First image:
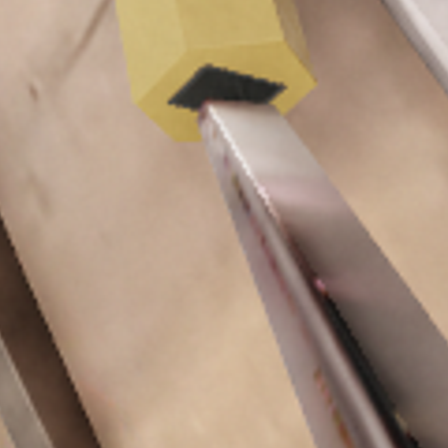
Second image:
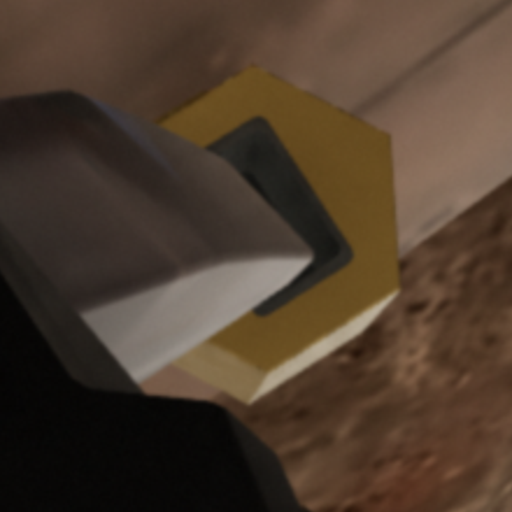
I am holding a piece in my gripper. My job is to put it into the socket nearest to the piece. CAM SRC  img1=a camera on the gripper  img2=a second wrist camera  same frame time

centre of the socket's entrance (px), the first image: [227, 94]
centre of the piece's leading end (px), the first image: [234, 110]
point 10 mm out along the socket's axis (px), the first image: [238, 140]
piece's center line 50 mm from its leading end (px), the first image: [344, 318]
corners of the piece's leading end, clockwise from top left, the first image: [202, 94], [276, 101], [265, 125], [192, 119]
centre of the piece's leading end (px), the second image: [253, 222]
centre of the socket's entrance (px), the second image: [260, 215]
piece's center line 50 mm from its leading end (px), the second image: [153, 245]
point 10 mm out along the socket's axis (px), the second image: [266, 199]
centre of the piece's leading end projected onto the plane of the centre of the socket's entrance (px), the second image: [251, 229]
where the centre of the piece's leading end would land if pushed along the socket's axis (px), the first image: [229, 88]

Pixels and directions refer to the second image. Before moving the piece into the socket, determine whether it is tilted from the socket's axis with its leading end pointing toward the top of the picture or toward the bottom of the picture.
up

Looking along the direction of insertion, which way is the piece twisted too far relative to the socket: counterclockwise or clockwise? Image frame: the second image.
counterclockwise

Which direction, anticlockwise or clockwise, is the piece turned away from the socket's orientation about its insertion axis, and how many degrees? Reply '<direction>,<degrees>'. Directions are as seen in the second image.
anticlockwise,10.9

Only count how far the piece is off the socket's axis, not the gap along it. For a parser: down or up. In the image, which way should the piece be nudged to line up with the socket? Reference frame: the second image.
up

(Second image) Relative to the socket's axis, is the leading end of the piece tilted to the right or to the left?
right

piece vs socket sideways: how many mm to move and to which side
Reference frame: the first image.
1 mm, left

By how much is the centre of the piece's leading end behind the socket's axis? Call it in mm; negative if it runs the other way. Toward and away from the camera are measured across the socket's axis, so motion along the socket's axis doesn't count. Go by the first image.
-2

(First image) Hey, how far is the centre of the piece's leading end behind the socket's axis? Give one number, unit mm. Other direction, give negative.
-2
